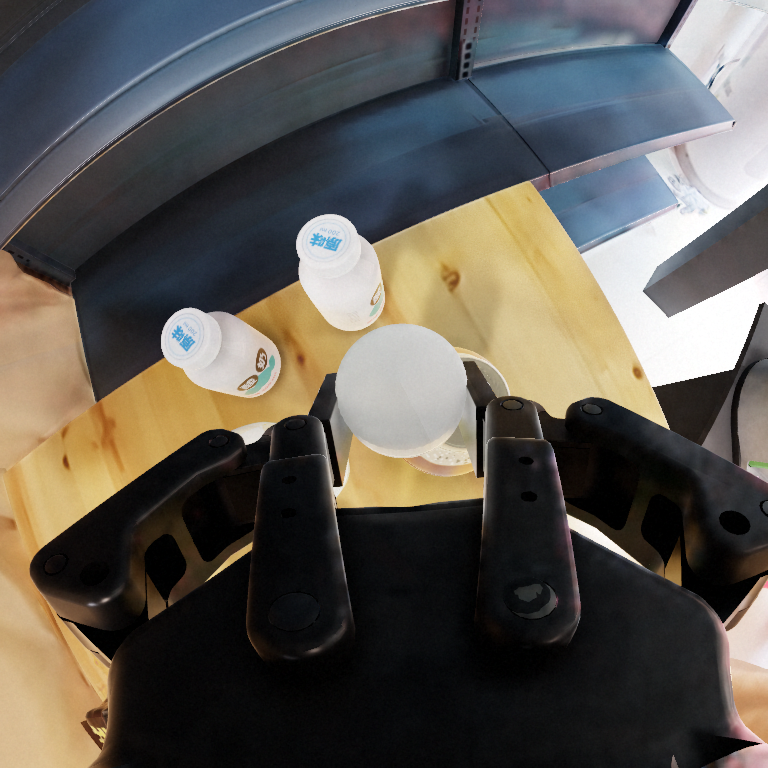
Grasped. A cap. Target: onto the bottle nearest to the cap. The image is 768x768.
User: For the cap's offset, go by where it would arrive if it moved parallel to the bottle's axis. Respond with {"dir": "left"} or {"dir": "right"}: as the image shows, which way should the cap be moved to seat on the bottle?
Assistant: {"dir": "right"}

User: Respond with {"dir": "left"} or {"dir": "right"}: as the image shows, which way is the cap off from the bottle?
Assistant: {"dir": "left"}

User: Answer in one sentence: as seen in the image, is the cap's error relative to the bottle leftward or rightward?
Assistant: Its error is leftward.

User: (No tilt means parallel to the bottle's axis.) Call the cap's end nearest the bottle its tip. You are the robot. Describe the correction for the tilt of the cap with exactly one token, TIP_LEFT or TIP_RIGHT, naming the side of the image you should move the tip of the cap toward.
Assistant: TIP_LEFT

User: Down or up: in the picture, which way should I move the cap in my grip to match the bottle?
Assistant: down

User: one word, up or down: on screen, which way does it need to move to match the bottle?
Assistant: down

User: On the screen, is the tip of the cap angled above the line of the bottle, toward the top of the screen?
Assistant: No
